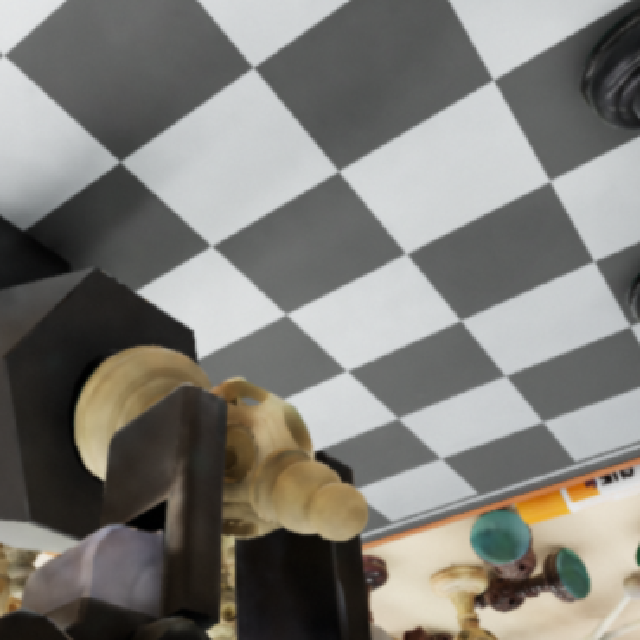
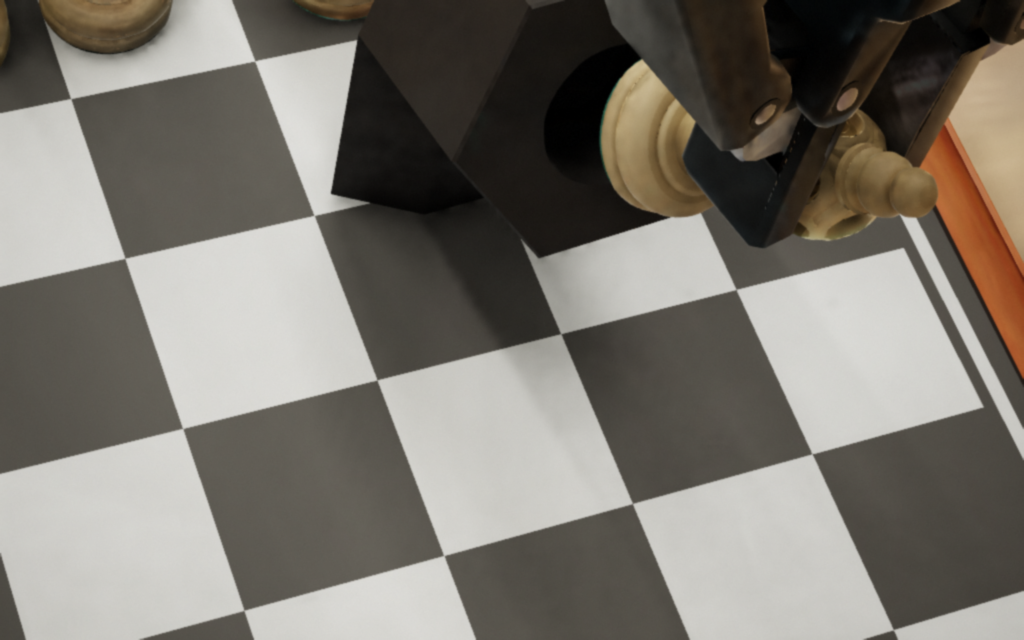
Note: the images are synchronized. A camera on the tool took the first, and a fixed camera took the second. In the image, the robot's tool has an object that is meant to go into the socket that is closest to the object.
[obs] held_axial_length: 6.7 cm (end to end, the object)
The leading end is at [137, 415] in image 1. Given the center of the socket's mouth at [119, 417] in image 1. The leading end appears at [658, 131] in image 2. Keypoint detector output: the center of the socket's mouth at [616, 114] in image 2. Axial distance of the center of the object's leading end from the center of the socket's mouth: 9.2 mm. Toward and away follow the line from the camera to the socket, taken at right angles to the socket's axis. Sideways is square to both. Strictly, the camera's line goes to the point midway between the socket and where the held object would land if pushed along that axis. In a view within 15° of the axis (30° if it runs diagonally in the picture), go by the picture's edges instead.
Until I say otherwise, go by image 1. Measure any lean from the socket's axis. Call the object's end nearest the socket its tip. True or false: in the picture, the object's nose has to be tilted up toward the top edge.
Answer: False

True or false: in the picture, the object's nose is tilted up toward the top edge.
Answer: True

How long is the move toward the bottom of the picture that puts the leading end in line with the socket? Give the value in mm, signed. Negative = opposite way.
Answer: 0

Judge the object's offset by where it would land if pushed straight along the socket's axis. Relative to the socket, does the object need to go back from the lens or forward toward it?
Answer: Back from the lens, 4 mm.

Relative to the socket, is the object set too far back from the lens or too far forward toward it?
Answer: Too far forward toward the lens, 4 mm.

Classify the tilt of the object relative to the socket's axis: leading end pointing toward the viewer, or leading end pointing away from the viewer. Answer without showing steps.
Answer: away

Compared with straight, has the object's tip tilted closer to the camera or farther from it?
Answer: Farther from the camera.
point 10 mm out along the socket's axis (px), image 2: [641, 144]
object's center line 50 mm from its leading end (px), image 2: [856, 180]
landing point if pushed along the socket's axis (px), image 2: [635, 103]
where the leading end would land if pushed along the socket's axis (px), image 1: [106, 417]

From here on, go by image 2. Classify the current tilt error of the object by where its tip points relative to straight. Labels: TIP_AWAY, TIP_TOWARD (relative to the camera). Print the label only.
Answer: TIP_AWAY

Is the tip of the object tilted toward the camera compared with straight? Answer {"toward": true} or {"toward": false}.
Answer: {"toward": false}
